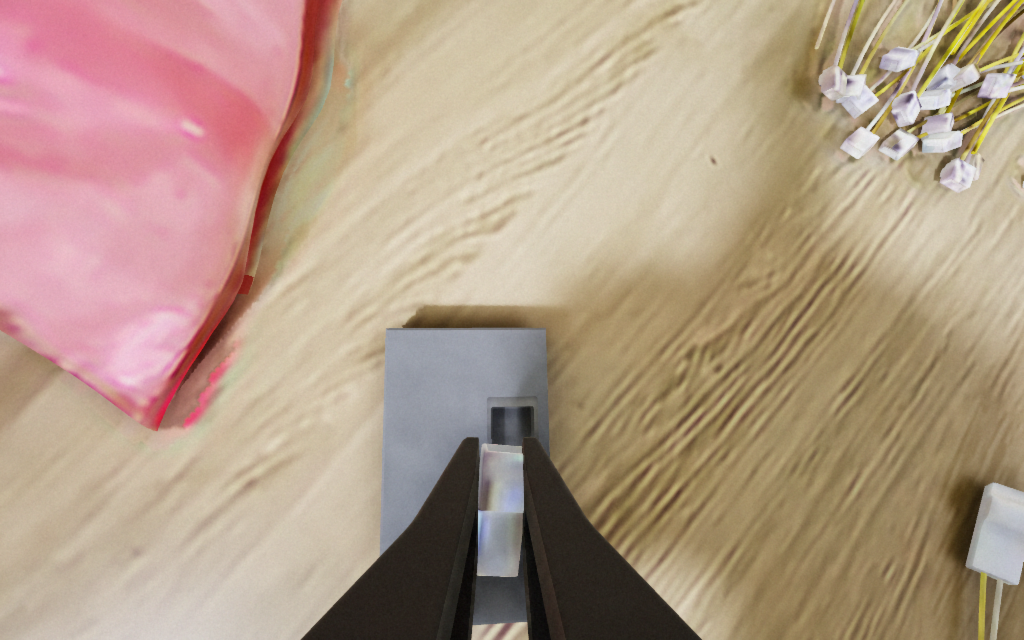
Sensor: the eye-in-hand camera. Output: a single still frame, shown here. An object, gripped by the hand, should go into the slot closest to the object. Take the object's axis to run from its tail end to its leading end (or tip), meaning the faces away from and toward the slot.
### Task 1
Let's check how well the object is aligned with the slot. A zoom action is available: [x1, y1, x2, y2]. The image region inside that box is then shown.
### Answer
[350, 360, 630, 640]
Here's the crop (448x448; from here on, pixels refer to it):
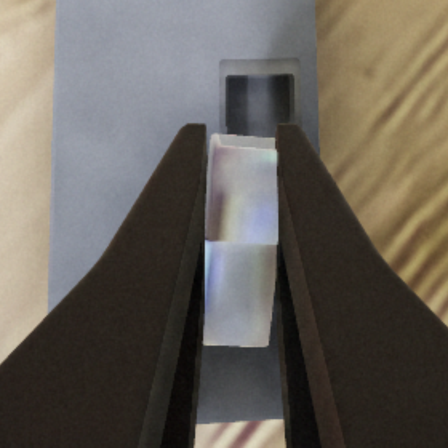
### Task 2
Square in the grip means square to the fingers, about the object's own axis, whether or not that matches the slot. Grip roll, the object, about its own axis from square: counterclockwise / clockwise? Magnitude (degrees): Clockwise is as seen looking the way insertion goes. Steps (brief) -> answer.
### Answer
Across its leading end, its midline runs from [200, 226] to [271, 230]
Square in the fingers, that would run from [200, 230] to [271, 226]
So it's rolled about 6° clockwise
Answer: clockwise, 6°
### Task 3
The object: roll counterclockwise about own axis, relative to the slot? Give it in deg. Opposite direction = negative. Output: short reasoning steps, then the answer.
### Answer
Across its leading end, its midline runs from [200, 226] to [271, 230]
Matched to the slot, that would run from [200, 230] to [271, 226]
So it's rolled about 6° clockwise
Answer: -6
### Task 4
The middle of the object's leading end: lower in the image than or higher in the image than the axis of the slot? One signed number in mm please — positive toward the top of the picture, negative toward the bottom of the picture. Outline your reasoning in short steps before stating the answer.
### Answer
Leading end at [236, 228], slot at [261, 159]
Gap along the axis ≈ 16.3 mm
Pushed straight in, it lands at [229, 209]
Its miss has a component of 49.7 px toward the bottom of the picture
Scale that way ≈ 6.46 px/mm
Offset = 49.7 / 6.46 = 7.7 mm
Answer: -7.7
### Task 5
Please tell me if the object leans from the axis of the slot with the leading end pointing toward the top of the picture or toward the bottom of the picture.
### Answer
up
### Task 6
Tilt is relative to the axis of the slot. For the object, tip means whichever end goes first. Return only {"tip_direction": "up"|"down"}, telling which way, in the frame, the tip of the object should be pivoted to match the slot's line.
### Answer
{"tip_direction": "down"}
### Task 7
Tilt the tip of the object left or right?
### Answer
Right
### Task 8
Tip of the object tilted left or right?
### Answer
Left
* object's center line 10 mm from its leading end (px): [244, 256]
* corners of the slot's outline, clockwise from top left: [225, 75], [294, 73], [298, 246], [227, 249]
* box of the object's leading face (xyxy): [189, 132, 281, 323]
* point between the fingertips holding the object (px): [241, 157]
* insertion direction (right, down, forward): [-0.10, 0.18, 0.98]
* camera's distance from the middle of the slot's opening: 13.3 cm
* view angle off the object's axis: 21°
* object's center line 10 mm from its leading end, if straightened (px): [241, 242]
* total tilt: 10°
